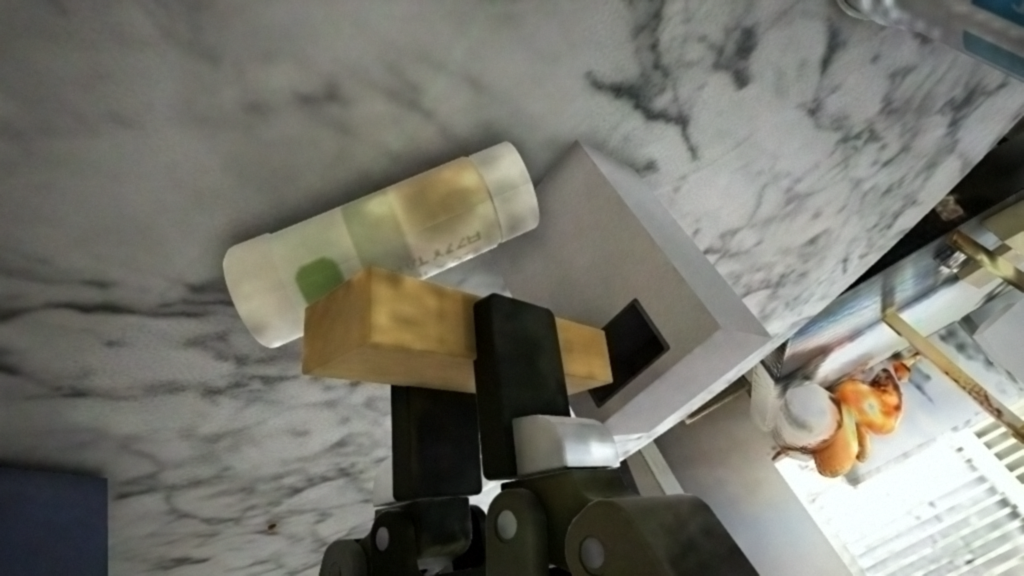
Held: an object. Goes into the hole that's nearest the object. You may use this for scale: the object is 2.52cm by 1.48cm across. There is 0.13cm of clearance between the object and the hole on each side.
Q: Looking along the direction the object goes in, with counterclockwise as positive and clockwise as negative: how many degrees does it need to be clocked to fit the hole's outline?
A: 21°
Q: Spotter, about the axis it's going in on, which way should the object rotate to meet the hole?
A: Counterclockwise
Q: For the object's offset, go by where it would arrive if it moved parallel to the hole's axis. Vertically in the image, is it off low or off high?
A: Low
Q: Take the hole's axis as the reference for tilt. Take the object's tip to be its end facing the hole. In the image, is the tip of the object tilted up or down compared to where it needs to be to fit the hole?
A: down
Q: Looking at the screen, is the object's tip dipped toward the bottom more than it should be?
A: Yes
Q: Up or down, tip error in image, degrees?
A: Down 5°
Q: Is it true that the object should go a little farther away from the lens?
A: No
